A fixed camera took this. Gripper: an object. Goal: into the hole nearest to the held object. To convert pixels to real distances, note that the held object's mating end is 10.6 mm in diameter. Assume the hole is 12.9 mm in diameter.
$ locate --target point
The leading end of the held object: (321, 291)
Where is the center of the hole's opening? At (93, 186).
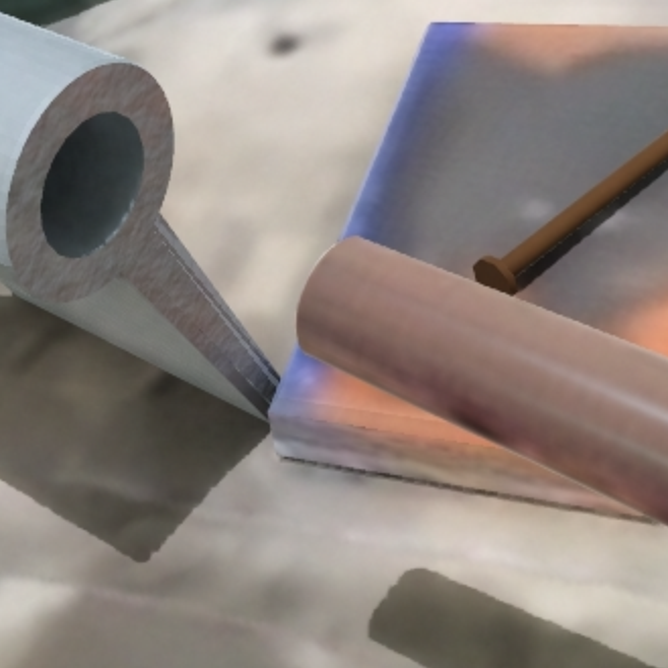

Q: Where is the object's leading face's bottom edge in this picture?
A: (295, 349)

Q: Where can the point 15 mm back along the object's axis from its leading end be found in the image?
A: (496, 366)

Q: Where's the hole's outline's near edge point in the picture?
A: (49, 167)

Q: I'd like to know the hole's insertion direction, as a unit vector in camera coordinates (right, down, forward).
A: [-0.72, -0.44, 0.54]

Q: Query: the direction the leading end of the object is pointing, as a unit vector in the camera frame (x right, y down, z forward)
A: [-0.78, -0.44, 0.45]

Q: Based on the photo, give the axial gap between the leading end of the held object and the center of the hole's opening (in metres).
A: 0.025

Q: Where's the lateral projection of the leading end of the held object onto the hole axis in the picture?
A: (324, 287)

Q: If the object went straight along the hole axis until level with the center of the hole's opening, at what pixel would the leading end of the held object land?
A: (91, 190)

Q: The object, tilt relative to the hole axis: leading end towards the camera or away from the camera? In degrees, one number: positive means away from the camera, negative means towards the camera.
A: -6

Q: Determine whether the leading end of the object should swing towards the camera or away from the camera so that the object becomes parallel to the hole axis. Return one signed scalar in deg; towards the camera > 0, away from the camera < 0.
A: -6
